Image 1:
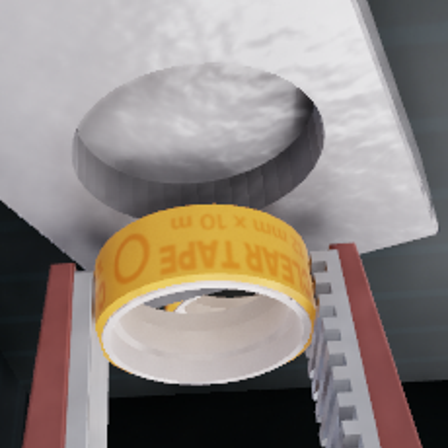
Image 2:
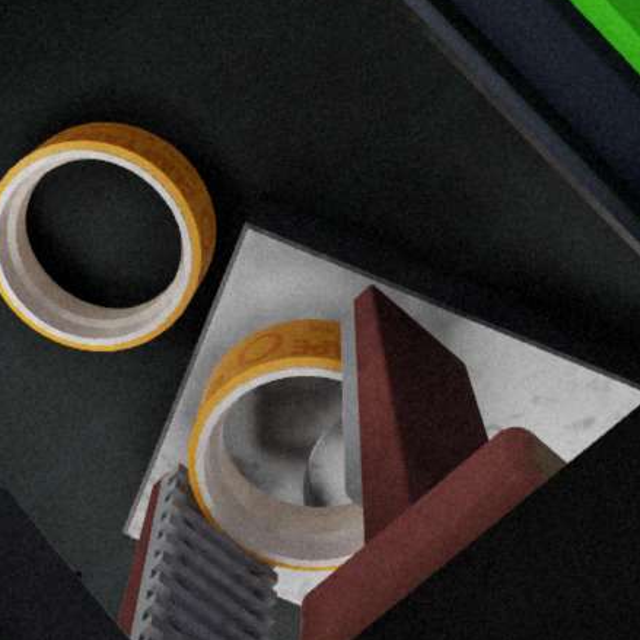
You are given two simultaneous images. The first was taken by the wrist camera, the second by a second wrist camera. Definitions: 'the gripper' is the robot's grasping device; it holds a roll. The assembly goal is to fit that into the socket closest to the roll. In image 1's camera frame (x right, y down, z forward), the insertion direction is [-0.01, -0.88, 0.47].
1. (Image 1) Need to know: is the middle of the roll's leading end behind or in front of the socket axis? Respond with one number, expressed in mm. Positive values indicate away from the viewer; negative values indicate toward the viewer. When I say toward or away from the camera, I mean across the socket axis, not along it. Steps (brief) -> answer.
Image 1: leading end at [199, 266], socket at [196, 155]
Image 2: leading end at [316, 421], socket at [416, 497]
Let g be the gap along the axis, d the offset away from image 1's camera, and s the offset to the right in image 1
s ≈ -0.8 mm
In image 1 it looks 18.0 mm out along the axis: 0.79 g + 0.62 d = 18.0
In image 2 it looks -9.4 mm out along the axis: 0.5 g - 0.56 d + 0.66 s = -9.4
Solving: g = 6.1 mm, d = 21.3 mm
=> +21.3

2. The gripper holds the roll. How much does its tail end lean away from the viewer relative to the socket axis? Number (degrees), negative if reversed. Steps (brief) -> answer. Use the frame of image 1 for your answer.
Leading end at [199, 266]
10 mm back along its center line: [203, 319]
If it were straight, that would be at [204, 321]
The difference has a component of 2.0 px toward the viewer
At about 2.78 px/mm, that's 2.0 / 2.78 = 0.7 mm
Its tail end leans asin(0.7 / 10) = 4° that way, so its leading end points away from the viewer
=> -4
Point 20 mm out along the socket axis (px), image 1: [206, 277]
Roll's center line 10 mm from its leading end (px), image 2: [311, 457]
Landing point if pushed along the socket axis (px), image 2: [320, 403]
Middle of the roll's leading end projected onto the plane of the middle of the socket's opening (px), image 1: [197, 235]

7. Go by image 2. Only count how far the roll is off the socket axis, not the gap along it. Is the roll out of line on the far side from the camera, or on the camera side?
On the camera side, 13.0 mm.

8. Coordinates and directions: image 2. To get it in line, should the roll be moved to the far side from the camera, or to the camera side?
To the far side from the camera, 13.0 mm.
